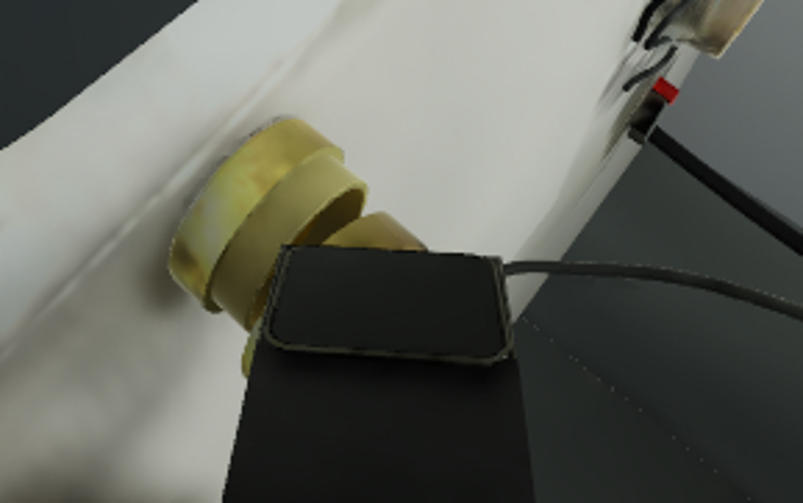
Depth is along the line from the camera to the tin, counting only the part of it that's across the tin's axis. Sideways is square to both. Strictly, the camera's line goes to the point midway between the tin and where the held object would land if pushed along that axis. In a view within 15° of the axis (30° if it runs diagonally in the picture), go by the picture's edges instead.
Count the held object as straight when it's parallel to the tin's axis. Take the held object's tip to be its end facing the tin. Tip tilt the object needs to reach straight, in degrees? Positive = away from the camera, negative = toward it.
-7.3°

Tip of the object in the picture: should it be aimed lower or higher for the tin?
lower

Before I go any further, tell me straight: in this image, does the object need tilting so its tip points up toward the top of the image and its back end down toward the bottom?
No

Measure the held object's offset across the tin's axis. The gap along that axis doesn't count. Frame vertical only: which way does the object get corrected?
Toward the top
